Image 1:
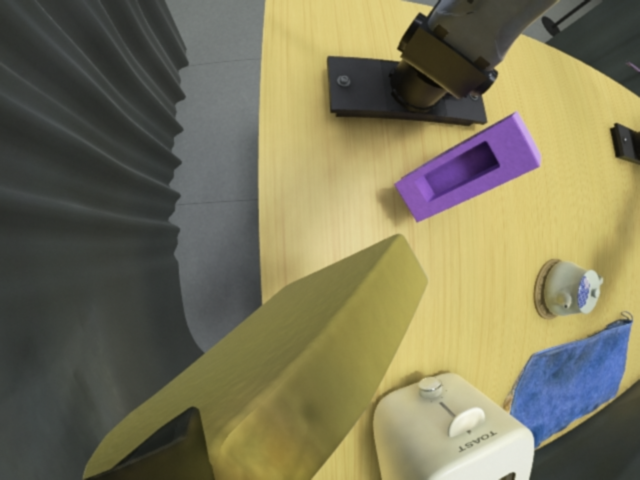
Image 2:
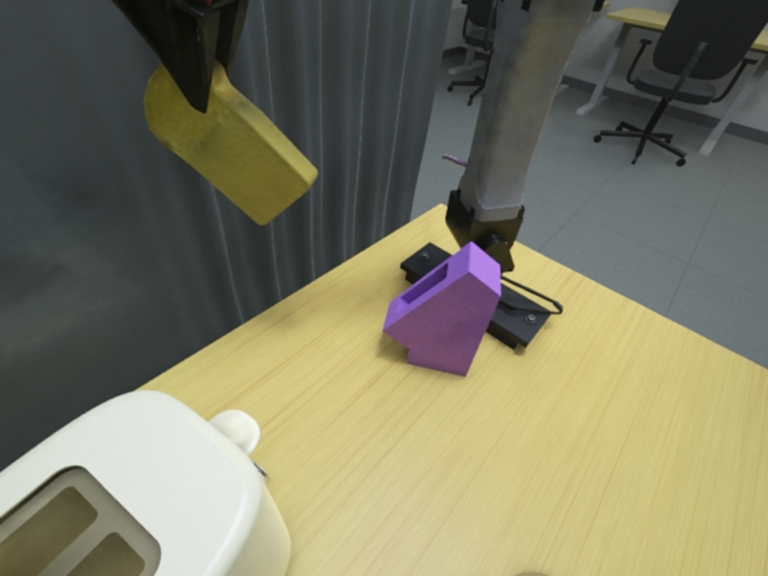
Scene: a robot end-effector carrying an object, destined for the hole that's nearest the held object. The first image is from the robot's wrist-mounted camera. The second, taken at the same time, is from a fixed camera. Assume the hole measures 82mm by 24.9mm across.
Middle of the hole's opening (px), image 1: (455, 173)
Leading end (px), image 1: (348, 281)
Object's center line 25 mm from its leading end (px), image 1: (323, 310)
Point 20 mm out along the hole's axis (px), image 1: (448, 180)
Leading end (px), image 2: (290, 202)
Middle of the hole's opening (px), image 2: (421, 288)
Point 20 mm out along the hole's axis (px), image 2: (407, 278)
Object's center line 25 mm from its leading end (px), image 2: (269, 182)
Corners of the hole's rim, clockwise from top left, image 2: (399, 297), (448, 261), (446, 277), (395, 313)
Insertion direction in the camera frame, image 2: [0.78, 0.54, 0.31]
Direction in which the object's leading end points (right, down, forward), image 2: [0.65, 0.62, 0.45]
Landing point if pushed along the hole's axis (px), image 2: (417, 293)
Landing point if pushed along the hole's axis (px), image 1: (453, 180)
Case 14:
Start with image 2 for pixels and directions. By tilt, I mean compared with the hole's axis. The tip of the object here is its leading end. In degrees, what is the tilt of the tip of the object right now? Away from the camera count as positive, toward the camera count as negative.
+8°
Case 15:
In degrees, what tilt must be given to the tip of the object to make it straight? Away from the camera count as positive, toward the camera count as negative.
-8°
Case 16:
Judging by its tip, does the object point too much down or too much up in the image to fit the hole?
down
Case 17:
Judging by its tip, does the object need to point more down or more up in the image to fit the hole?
up
